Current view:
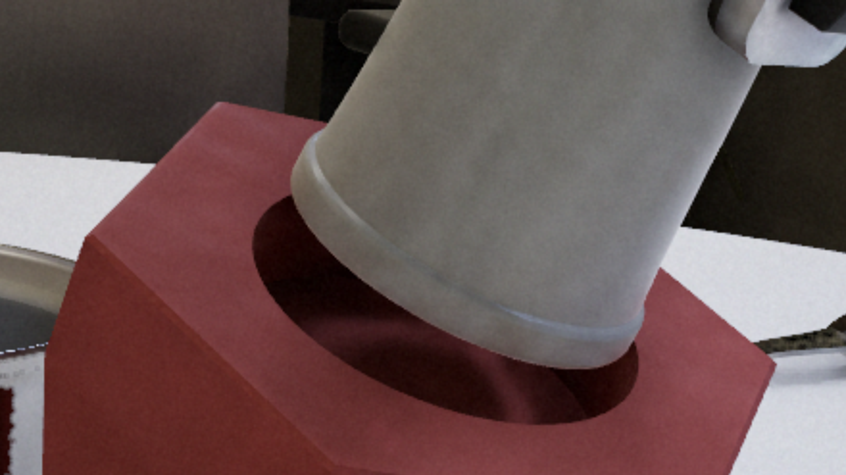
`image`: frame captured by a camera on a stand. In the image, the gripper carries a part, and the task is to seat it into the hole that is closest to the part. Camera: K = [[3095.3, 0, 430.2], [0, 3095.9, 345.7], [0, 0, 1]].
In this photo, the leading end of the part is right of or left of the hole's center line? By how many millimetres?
0.5 mm left

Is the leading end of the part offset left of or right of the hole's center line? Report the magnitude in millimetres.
0.5 mm left

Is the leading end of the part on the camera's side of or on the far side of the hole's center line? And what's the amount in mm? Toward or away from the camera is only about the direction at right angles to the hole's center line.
1.0 mm to the far side

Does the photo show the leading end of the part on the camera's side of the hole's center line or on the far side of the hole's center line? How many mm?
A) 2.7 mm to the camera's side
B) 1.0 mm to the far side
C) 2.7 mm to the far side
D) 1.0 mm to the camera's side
B

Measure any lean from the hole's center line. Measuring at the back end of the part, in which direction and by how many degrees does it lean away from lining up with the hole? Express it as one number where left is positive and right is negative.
-6°

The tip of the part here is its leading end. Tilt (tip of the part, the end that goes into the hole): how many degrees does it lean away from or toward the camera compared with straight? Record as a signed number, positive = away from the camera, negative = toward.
-7°
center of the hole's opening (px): x=447, y=299
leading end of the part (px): x=457, y=264
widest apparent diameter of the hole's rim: 409 px
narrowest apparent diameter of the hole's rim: 195 px
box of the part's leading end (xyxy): [286, 160, 624, 374]
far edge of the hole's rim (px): x=482, y=214
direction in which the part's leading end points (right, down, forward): [-0.44, 0.81, 0.37]
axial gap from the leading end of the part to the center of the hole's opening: 4.3 mm
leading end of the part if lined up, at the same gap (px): x=460, y=270
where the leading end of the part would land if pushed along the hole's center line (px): x=445, y=294
